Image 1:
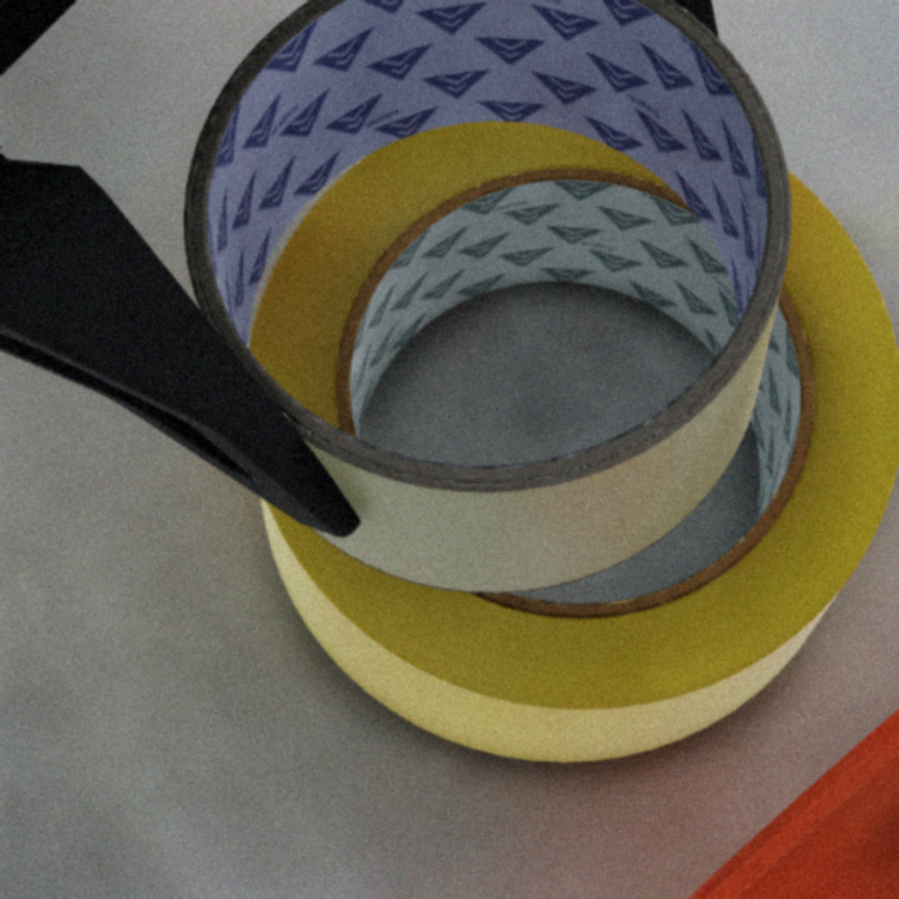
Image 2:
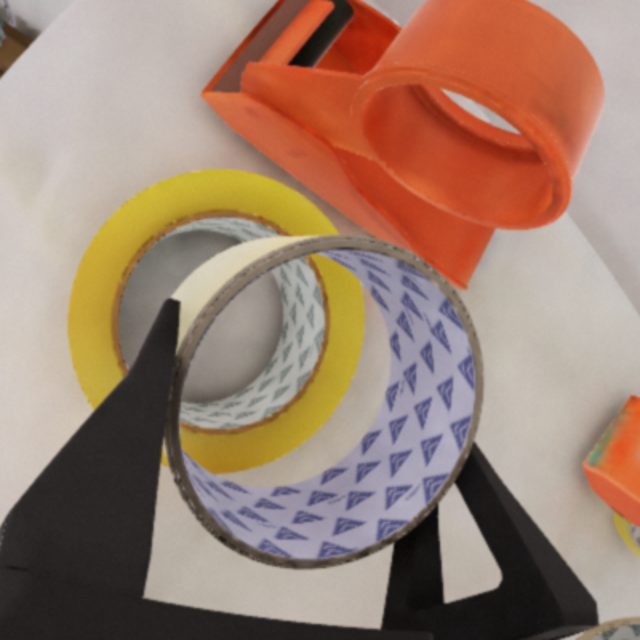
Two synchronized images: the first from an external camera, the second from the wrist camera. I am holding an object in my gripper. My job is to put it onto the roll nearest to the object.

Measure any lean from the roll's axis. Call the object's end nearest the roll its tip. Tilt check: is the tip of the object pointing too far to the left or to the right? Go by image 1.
right
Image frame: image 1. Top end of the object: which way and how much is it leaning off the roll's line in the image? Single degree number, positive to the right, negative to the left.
-4°
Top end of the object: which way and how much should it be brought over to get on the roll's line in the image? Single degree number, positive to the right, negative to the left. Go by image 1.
4°
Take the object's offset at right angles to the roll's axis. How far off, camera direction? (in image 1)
7.1 mm too close to the camera.
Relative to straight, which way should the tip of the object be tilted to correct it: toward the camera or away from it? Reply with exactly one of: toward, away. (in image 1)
away
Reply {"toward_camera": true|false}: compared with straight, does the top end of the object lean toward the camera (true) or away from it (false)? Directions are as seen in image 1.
{"toward_camera": false}
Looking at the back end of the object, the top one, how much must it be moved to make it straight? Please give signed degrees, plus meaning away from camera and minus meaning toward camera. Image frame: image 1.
-2°
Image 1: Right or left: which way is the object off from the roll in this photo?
It's off to the left.
